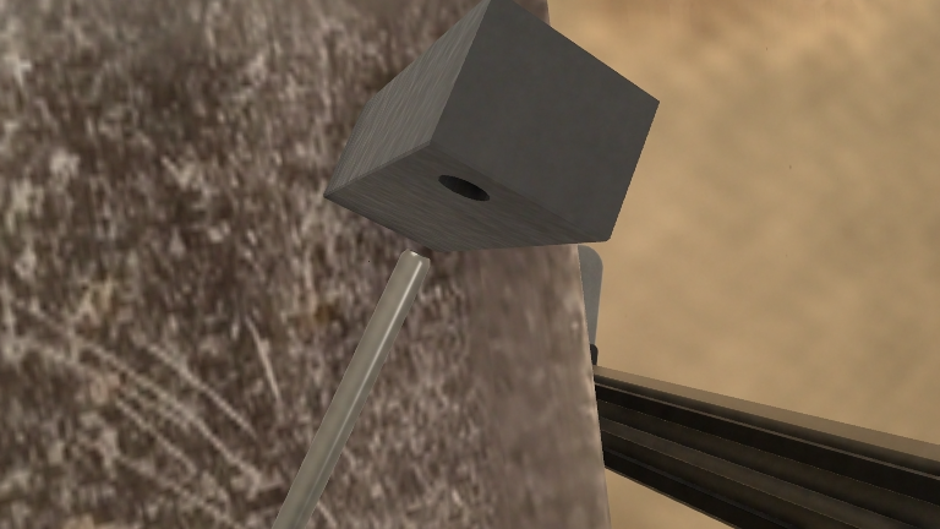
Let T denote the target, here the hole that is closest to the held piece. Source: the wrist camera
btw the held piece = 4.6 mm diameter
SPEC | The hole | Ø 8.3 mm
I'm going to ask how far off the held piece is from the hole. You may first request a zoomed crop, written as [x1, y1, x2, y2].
[270, 130, 630, 490]
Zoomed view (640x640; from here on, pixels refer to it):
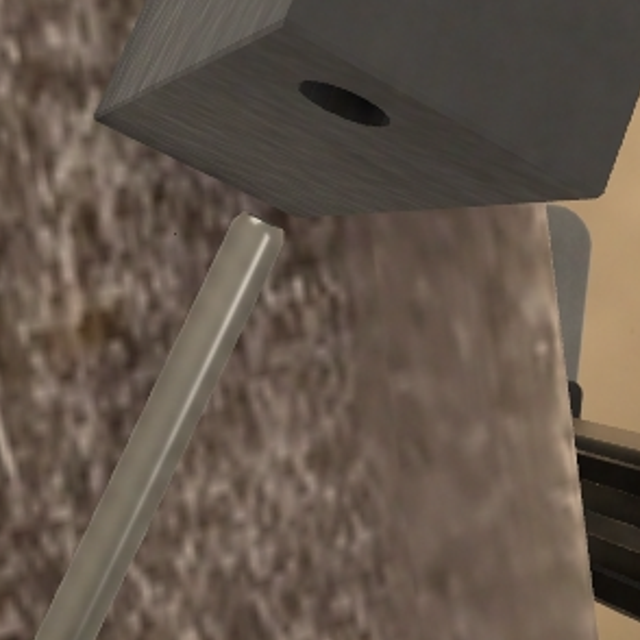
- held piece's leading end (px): (263, 220)
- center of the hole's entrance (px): (343, 104)
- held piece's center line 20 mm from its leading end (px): (161, 436)
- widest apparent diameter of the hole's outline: 101 px
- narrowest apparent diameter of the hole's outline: 27 px
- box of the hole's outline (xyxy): [297, 80, 390, 127]
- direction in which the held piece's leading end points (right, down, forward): [0.43, -0.90, -0.05]
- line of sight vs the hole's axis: 74°
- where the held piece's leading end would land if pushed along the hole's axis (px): (313, 101)
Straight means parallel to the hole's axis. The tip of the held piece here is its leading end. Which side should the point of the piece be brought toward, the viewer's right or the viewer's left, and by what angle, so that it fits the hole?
The viewer's left, 3°
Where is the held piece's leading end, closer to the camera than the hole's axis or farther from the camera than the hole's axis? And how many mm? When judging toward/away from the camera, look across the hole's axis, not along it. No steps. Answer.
2.8 mm farther
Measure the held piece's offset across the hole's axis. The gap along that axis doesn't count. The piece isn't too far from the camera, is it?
Yes, it is.
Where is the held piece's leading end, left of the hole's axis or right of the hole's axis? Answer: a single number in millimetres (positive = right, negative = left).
-2.4
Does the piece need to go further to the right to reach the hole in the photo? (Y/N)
Y
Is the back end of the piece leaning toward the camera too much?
No
